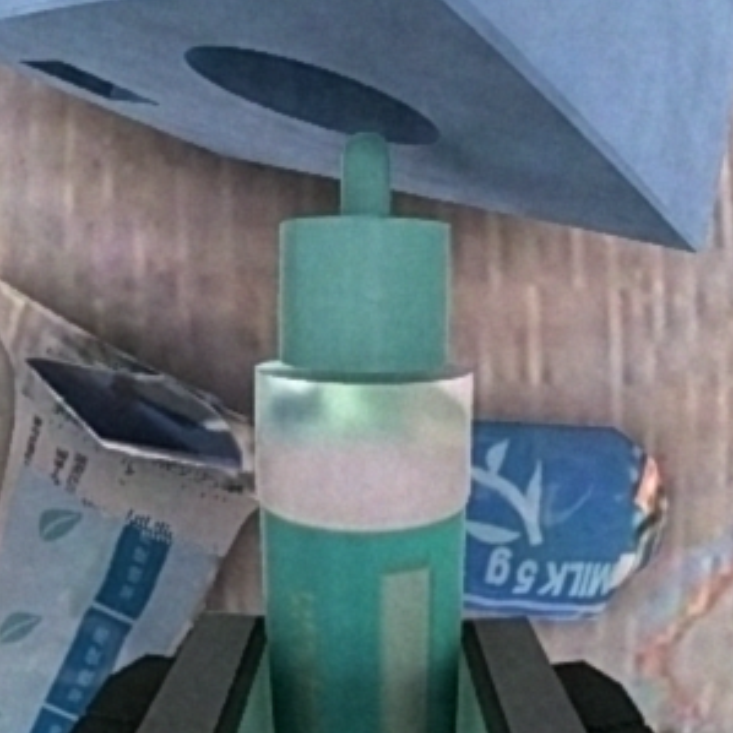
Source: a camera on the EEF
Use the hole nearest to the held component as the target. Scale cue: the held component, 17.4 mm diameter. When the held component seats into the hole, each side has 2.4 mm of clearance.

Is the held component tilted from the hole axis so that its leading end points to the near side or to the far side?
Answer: far side

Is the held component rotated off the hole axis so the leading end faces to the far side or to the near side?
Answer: far side

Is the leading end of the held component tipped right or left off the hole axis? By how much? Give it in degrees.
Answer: left, 16 degrees
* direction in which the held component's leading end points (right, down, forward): [0.01, -0.99, 0.10]
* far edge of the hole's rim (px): (308, 123)
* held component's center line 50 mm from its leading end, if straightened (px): (214, 664)
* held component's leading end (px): (367, 131)
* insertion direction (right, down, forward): [0.29, -0.95, 0.09]
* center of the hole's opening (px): (311, 99)
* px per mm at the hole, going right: 12.1
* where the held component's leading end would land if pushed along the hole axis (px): (371, 118)
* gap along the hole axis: 1.1 mm
